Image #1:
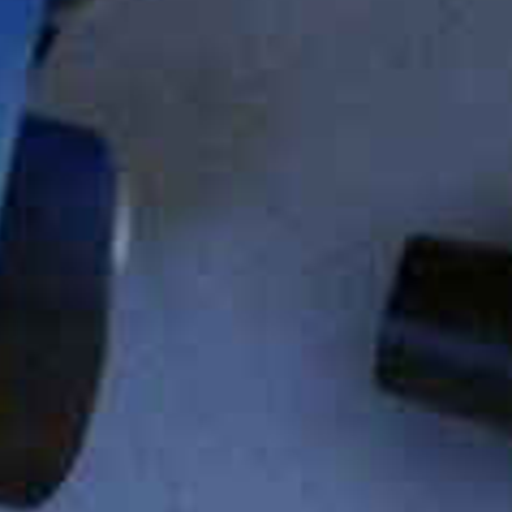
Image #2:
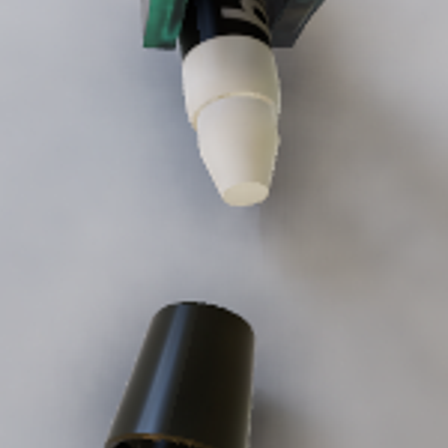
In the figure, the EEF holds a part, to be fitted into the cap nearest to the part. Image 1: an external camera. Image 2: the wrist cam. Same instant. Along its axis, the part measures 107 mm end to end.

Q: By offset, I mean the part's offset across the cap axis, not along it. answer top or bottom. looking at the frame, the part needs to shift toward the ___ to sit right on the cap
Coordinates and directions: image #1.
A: bottom
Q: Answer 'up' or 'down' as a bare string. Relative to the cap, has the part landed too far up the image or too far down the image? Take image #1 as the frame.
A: up
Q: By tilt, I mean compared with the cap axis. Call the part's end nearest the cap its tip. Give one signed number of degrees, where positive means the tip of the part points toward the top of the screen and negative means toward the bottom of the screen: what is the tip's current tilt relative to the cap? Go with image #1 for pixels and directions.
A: 8
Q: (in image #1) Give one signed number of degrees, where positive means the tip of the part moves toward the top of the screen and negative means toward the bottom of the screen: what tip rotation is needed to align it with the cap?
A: -8
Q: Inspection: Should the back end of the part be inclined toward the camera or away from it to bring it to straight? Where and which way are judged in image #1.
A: The back end should be inclined 16° away from the camera.
